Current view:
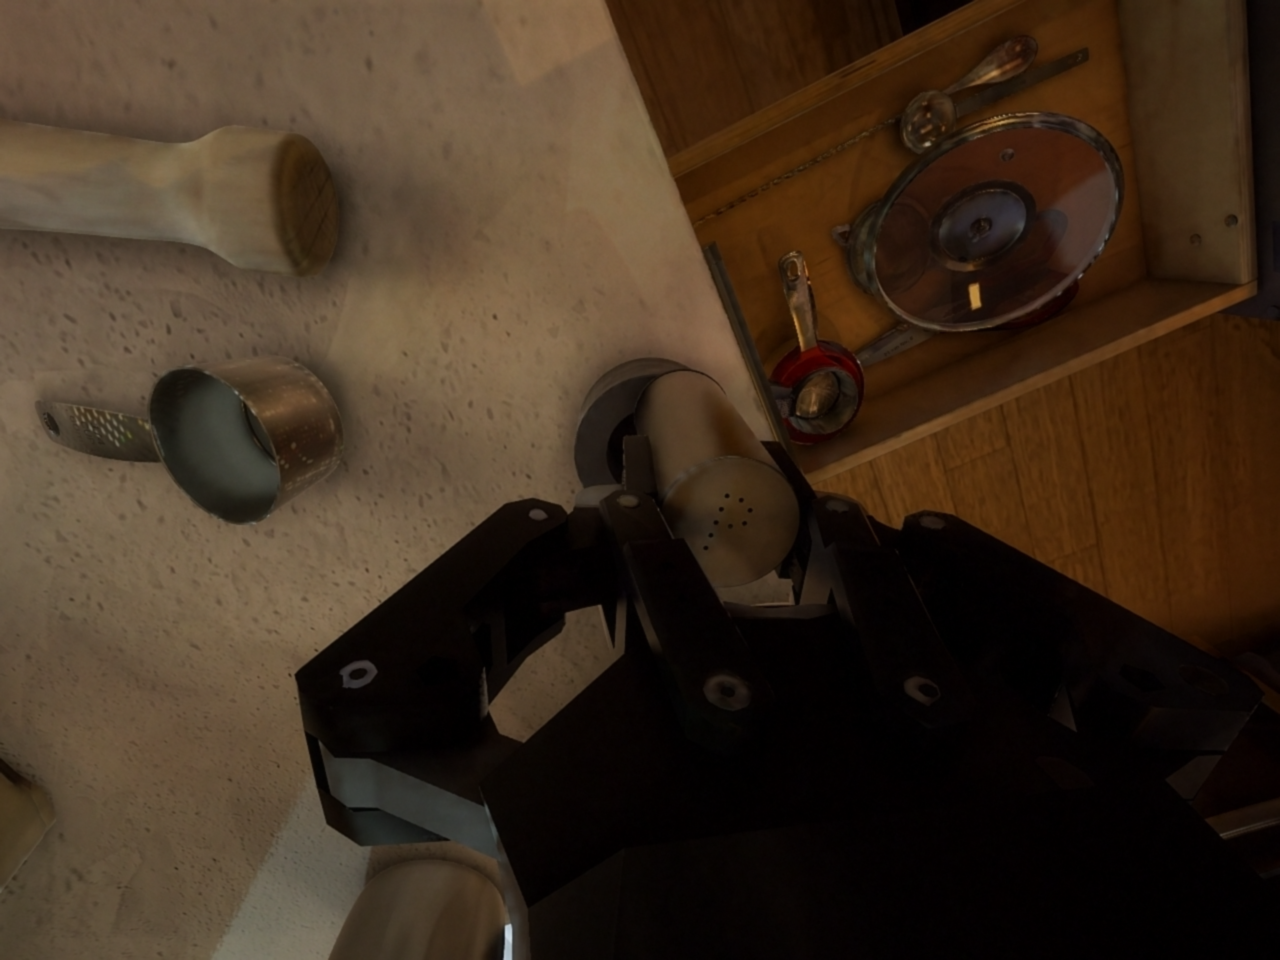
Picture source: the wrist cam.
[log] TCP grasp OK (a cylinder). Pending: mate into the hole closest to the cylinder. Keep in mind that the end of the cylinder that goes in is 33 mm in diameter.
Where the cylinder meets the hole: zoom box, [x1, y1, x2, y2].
[520, 240, 890, 610]
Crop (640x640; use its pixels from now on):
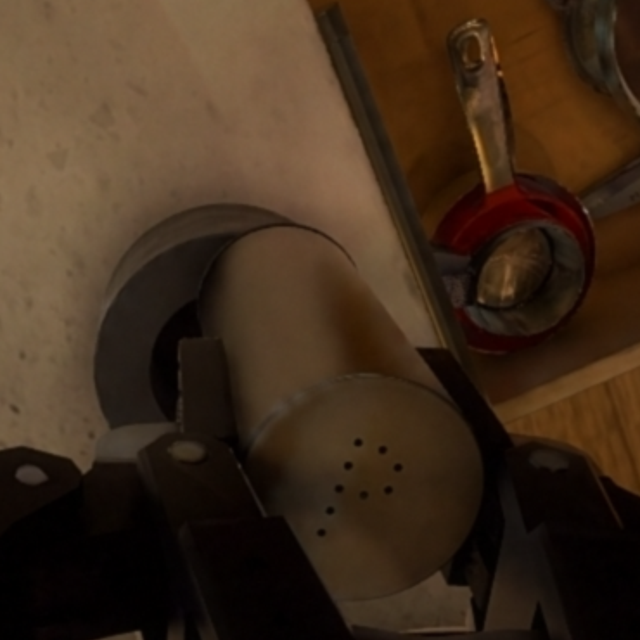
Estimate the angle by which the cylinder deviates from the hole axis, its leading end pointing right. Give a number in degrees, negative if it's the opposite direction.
-1
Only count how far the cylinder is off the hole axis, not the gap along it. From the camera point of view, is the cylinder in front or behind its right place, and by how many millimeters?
In front, 11.6 mm
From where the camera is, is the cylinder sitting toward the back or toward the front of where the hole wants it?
front
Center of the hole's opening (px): [234, 371]
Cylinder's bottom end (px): [280, 305]
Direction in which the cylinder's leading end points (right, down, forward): [-0.06, -0.39, 0.92]
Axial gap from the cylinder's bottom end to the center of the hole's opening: 2.4 mm
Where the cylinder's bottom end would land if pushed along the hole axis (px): [279, 302]
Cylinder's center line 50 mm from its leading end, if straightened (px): [317, 402]
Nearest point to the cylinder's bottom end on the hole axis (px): [235, 375]
